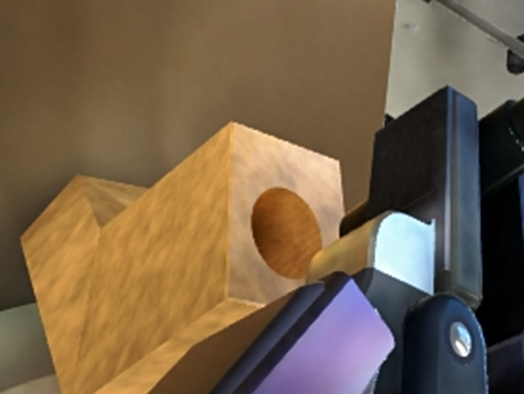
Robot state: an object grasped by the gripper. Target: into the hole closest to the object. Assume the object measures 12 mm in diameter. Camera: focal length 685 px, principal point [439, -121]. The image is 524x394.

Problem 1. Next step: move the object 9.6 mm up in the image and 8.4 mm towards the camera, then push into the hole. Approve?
Yes. It's already straight, so go ahead.
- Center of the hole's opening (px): [287, 231]
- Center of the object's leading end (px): [360, 241]
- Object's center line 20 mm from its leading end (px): [431, 193]
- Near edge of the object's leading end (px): [343, 254]
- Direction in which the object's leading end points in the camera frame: [-0.72, 0.62, 0.31]
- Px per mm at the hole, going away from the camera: 3.7
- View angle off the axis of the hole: 48°
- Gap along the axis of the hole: 7.3 mm
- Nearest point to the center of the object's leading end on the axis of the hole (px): [312, 213]
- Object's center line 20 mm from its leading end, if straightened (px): [432, 192]
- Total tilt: 2°
